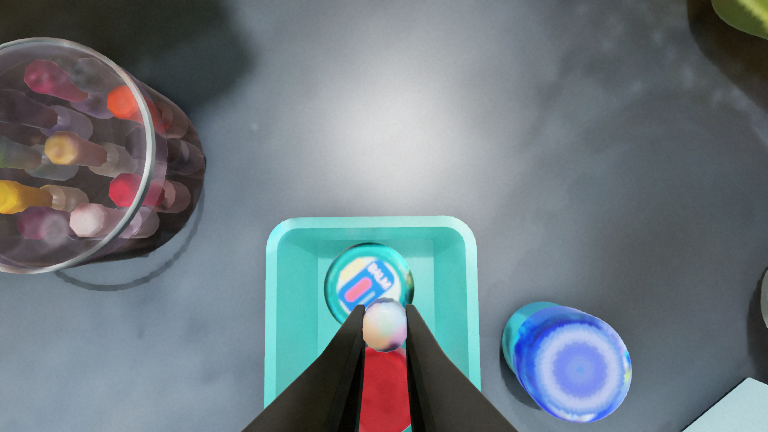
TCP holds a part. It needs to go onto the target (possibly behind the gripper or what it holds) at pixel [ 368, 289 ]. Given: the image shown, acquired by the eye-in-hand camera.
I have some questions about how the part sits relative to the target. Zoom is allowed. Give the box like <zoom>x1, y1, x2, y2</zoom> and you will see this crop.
<zoom>250, 142, 540, 432</zoom>
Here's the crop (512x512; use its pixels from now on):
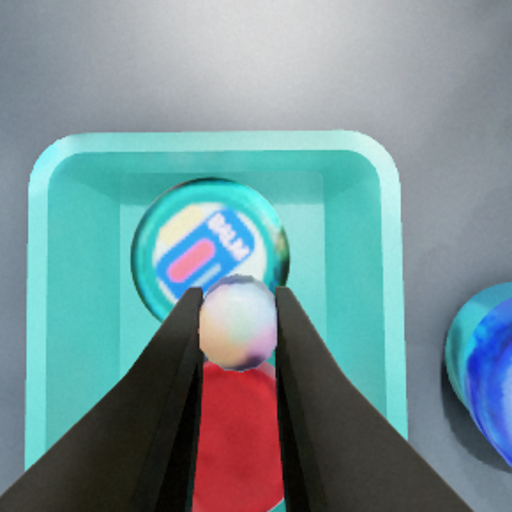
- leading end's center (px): [239, 312]
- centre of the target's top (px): [209, 260]
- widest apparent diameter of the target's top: 161 px
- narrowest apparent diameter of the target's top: 157 px
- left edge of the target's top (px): [129, 260]
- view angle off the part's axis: 17°
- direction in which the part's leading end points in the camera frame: [0.03, 0.04, 1.00]
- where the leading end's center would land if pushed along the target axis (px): [239, 311]
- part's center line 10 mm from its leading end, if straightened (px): [238, 327]
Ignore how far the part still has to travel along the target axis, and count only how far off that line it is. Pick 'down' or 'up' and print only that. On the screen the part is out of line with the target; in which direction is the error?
down
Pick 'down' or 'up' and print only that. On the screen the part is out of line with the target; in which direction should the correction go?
up
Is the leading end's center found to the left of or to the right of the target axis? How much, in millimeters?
right, 6.6 mm
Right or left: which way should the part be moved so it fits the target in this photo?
left
